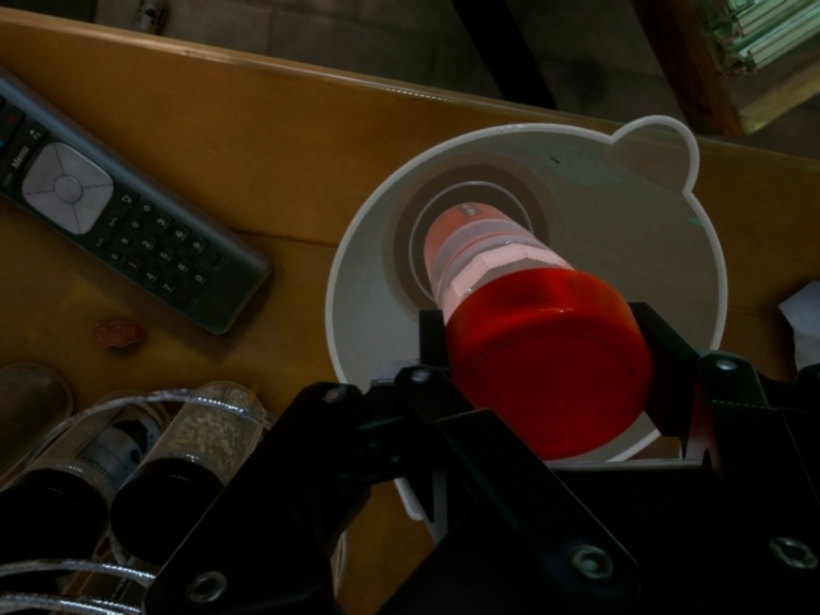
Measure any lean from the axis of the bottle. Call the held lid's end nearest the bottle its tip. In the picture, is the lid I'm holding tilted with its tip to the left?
No
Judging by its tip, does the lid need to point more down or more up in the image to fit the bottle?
down
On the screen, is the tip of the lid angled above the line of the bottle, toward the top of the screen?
Yes
